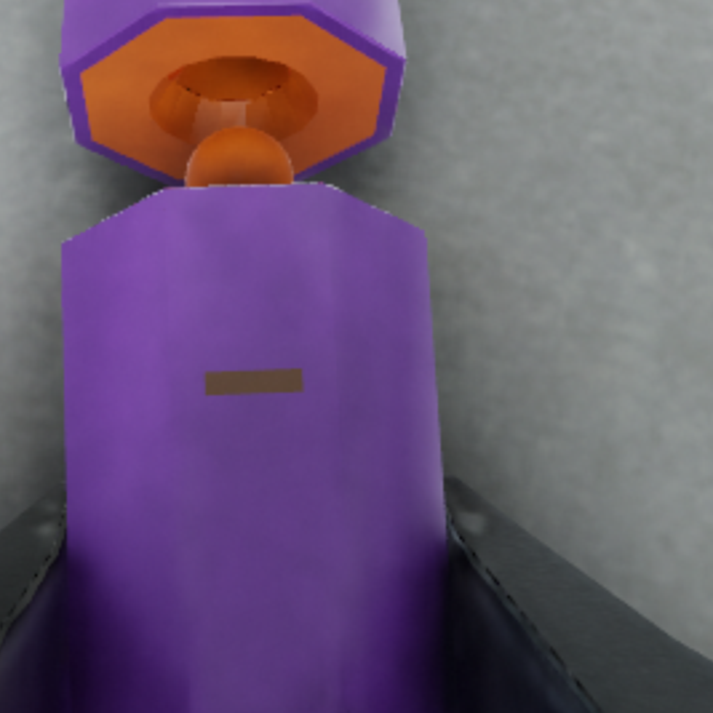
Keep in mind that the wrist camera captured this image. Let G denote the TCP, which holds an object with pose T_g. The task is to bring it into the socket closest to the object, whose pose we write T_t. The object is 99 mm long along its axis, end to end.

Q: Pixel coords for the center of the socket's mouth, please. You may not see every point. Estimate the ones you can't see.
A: (234, 104)

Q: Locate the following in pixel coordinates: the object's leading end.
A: (237, 134)

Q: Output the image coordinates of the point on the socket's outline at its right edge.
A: (315, 101)

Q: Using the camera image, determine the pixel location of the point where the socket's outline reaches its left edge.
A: (151, 106)

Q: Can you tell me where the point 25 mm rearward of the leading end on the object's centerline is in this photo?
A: (248, 362)

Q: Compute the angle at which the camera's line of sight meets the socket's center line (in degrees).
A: 58

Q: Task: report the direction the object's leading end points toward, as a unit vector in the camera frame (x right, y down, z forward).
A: [-0.05, -0.90, 0.43]

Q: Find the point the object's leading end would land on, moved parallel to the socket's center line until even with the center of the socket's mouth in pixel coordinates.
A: (237, 113)

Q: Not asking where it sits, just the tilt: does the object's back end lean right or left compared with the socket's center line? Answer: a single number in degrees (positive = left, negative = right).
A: -1

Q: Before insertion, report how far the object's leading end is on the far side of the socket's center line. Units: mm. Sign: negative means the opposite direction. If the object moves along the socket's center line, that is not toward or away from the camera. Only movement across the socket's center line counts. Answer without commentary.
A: 1.9

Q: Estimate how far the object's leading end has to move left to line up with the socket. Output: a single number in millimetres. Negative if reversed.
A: 0.3

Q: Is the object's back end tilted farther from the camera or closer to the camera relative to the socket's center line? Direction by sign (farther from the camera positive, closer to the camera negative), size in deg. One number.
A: 1

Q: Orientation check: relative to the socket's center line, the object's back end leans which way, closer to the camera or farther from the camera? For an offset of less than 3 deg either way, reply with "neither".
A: neither
